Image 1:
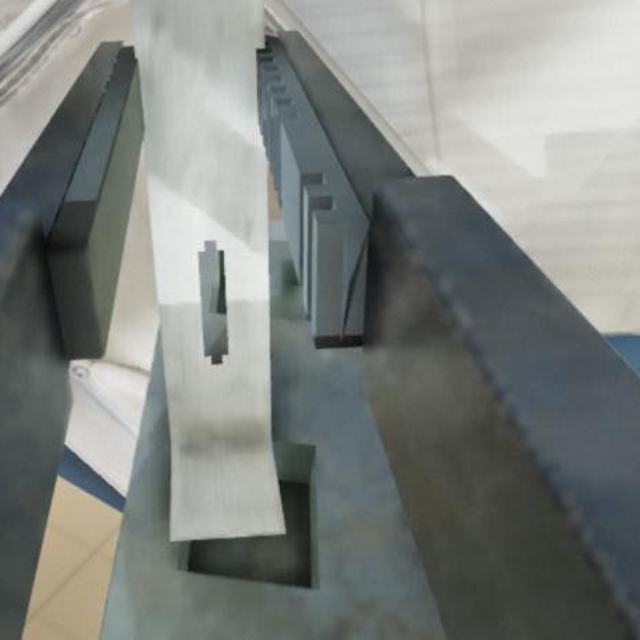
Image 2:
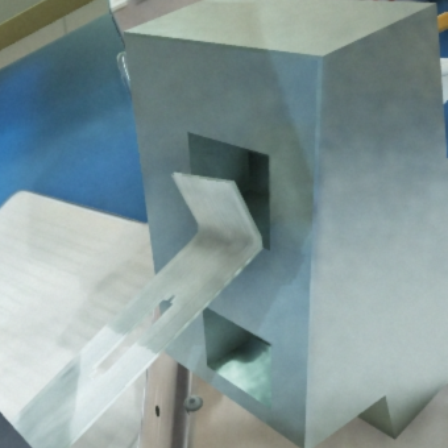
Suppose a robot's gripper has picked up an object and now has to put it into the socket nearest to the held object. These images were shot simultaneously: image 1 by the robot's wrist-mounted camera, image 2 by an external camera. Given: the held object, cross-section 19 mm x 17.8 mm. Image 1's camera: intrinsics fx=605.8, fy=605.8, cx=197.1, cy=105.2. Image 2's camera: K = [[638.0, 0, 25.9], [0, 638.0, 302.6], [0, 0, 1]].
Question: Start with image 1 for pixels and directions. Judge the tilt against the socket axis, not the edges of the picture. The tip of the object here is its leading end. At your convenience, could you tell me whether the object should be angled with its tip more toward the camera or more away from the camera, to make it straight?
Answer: Away
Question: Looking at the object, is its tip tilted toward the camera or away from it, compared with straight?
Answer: toward
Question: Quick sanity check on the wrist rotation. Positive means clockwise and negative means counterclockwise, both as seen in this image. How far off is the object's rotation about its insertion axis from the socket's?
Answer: -9.4°
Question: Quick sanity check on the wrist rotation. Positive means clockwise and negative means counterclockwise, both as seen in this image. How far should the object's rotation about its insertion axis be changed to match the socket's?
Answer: 9.4°
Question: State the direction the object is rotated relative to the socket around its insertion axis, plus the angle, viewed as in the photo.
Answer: counterclockwise, 9.4°
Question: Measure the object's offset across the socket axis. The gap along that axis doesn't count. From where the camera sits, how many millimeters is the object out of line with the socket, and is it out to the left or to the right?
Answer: 4.7 mm, to the left
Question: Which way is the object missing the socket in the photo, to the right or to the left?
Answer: It's missing it to the left.
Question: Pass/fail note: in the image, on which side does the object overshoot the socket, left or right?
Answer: Left
